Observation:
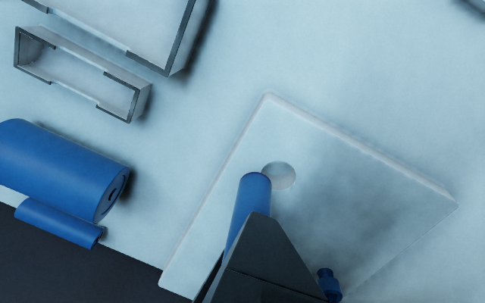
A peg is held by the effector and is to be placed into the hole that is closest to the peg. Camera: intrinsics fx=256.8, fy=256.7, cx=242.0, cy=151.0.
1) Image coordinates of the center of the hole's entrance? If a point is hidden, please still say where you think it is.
[277, 176]
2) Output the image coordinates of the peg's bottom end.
[255, 185]
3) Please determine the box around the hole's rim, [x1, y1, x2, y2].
[260, 161, 295, 190]
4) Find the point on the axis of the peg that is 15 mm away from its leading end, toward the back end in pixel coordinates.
[253, 204]
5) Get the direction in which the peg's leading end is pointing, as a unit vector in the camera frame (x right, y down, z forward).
[0.11, -0.47, 0.87]
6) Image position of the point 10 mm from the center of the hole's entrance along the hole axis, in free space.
[278, 188]
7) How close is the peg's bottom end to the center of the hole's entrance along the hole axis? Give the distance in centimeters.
0.12 cm
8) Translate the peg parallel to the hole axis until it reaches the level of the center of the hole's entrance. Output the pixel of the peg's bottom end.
[255, 183]
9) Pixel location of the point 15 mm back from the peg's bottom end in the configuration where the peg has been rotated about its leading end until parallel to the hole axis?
[253, 204]
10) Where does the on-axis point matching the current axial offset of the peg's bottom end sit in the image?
[278, 177]
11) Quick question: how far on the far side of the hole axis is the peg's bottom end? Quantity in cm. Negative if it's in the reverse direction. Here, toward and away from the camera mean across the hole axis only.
0.50
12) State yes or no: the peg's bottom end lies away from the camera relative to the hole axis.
Yes
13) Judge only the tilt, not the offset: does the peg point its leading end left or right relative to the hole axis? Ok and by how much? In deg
0 degrees
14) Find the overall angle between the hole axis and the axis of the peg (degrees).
1 degree
